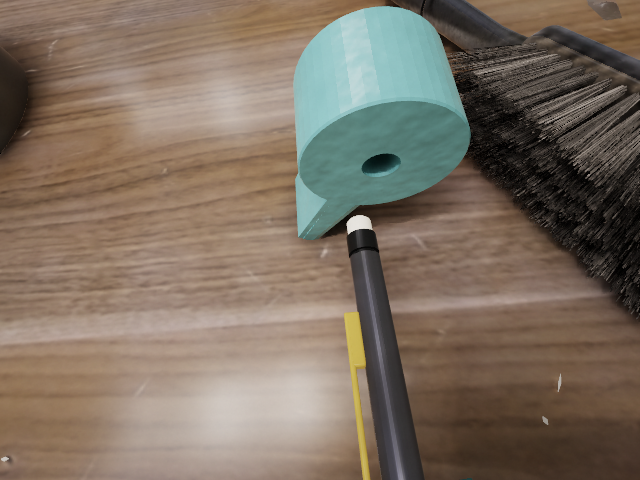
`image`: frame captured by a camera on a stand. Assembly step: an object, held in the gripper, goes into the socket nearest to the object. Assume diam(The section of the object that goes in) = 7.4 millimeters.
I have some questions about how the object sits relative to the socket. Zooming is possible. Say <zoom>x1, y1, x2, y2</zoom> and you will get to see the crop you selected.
<zoom>230, 130, 430, 330</zoom>
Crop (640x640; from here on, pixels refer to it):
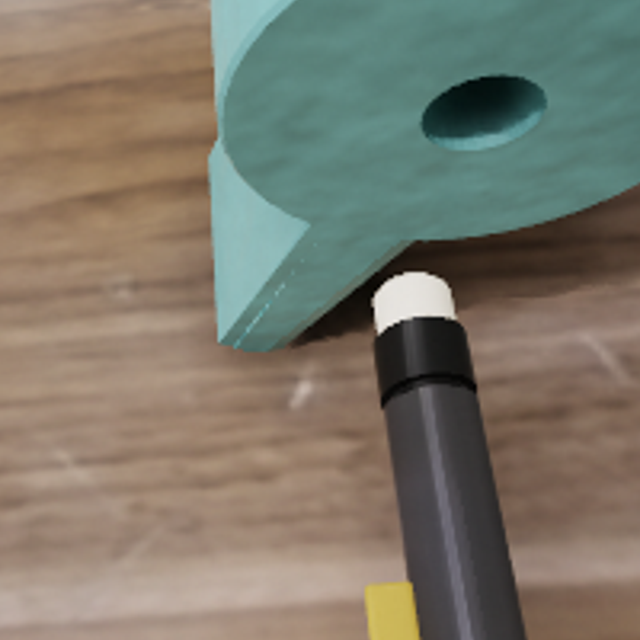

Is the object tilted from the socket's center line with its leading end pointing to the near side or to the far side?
Far side

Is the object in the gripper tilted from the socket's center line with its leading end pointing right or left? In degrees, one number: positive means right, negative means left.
-2

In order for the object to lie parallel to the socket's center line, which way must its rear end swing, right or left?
Left

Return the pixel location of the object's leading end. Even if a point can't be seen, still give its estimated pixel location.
[410, 290]

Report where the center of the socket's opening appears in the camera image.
[483, 115]

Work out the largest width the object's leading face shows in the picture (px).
77 px

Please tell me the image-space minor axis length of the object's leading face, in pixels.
43 px

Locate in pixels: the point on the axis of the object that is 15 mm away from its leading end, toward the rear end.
[439, 457]

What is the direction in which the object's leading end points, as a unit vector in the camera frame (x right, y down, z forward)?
[-0.07, -0.84, 0.53]

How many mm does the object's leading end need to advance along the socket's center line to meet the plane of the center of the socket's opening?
16 mm

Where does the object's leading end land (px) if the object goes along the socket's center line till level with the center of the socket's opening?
[388, 126]

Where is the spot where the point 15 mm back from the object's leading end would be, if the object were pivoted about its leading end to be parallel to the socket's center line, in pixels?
[434, 470]

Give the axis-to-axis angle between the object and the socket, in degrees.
11°
